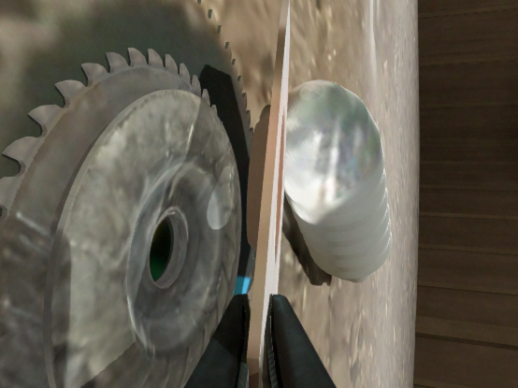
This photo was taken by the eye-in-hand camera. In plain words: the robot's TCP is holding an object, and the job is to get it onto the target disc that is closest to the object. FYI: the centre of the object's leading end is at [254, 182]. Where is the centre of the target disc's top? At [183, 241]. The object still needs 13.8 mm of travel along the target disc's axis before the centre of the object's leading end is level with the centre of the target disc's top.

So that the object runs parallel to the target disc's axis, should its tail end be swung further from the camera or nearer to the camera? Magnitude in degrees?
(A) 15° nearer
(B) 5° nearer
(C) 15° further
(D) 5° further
A

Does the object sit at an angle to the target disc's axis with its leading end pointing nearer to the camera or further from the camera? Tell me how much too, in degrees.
Nearer, 15°

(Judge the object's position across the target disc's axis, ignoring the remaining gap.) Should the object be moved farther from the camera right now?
No

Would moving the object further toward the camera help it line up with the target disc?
Yes

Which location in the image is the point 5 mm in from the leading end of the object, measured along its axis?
[269, 183]

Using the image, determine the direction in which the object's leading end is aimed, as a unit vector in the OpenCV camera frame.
[-1.00, -0.05, 0.07]

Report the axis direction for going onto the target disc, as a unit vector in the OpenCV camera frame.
[-0.95, 0.02, 0.32]

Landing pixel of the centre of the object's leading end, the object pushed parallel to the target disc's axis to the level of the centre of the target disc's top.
[215, 180]
